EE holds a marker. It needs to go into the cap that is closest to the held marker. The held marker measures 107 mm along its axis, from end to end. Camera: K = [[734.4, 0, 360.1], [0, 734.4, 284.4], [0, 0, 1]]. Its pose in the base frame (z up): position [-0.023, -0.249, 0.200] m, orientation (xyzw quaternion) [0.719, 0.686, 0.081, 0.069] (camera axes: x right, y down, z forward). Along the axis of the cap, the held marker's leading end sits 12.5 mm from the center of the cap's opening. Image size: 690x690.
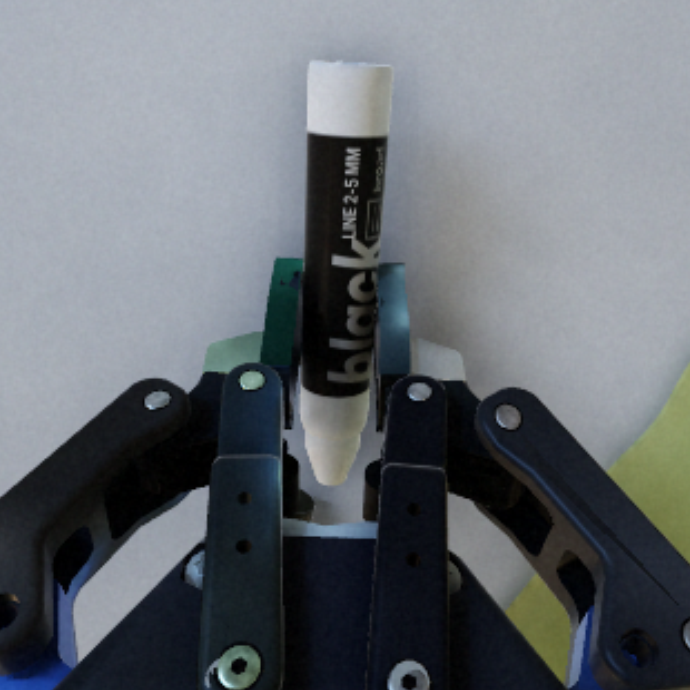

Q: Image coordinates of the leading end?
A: [330, 477]
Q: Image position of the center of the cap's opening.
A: [288, 497]
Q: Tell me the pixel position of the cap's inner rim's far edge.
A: [292, 486]
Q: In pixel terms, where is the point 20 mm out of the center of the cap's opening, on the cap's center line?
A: [308, 434]
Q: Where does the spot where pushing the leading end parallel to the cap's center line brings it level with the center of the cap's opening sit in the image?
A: [317, 518]
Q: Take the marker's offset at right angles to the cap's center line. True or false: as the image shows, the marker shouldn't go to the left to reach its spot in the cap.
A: False
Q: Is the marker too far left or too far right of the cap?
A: right
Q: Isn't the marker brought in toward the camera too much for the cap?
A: Yes
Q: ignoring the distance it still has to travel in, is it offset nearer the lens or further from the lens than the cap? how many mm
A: nearer the lens, 5.6 mm
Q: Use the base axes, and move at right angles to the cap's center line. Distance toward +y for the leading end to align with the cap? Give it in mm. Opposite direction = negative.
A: -8.3
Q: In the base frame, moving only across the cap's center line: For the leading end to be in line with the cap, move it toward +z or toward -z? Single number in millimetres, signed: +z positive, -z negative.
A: -6.5
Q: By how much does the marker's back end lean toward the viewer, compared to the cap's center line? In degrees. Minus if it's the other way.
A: +8
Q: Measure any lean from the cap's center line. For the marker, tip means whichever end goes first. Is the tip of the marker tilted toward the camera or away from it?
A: away
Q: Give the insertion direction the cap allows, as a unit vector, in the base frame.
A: [0.94, -0.34, 0.01]
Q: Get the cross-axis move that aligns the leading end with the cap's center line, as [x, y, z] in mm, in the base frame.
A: [-3.0, -8.3, -6.5]
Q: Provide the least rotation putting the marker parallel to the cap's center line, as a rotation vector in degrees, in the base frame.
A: [-2, -6, -14]
